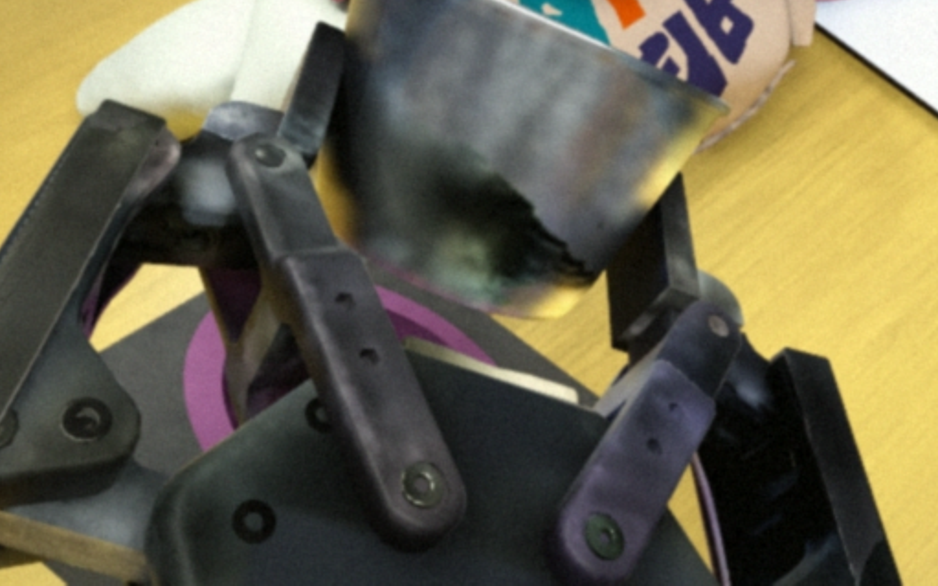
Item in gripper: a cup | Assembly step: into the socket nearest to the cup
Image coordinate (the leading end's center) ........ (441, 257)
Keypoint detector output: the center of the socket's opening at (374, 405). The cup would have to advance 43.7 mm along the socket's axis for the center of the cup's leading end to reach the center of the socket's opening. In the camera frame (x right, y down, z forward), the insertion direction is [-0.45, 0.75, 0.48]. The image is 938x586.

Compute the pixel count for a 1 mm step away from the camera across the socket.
3.0
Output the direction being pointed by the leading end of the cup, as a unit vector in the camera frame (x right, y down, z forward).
[-0.40, 0.89, 0.19]
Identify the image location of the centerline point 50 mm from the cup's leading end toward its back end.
(540, 34)
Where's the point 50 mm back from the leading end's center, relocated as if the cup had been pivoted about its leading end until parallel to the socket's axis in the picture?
(558, 57)
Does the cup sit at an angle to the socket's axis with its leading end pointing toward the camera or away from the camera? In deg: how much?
toward, 17°
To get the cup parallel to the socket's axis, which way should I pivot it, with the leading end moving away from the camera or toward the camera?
away
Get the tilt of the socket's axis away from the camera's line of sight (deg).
48°
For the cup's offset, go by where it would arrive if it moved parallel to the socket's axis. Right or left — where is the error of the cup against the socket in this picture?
Left
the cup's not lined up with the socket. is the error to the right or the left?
to the left
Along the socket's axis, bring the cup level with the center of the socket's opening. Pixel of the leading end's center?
(361, 395)
